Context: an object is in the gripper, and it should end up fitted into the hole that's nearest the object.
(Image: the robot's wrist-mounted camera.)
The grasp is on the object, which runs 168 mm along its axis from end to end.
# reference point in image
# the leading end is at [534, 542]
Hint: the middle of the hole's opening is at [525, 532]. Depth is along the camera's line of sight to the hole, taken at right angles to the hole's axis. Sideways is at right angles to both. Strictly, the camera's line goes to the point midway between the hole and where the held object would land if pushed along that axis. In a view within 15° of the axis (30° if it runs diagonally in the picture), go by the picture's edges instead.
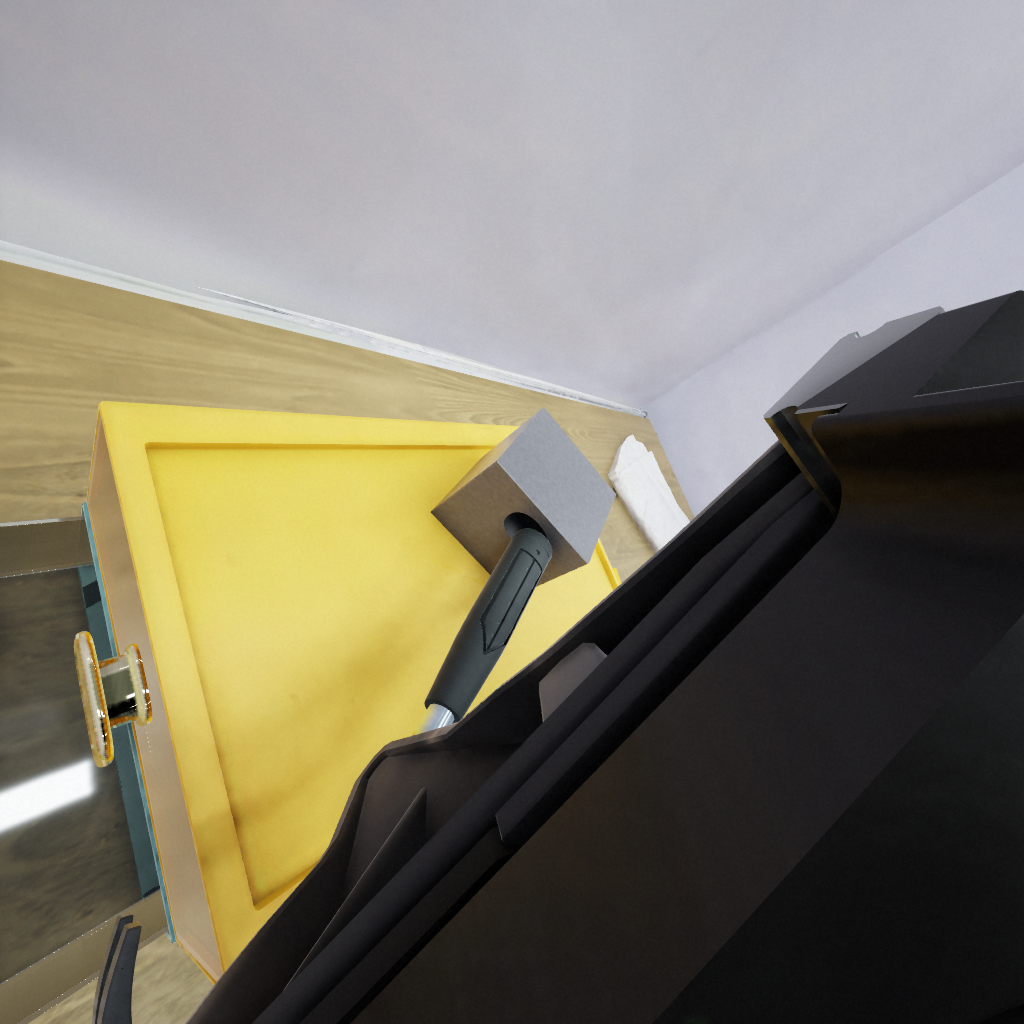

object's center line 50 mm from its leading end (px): [486, 629]
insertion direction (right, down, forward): [0.38, -0.55, 0.74]
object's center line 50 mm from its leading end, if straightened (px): [485, 628]
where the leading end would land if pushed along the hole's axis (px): [535, 541]
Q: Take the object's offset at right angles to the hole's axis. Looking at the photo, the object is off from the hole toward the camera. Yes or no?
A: No
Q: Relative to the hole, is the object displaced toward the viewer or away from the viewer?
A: Away from the viewer
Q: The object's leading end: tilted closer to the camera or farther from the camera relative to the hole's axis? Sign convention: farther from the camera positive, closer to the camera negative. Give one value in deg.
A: 0
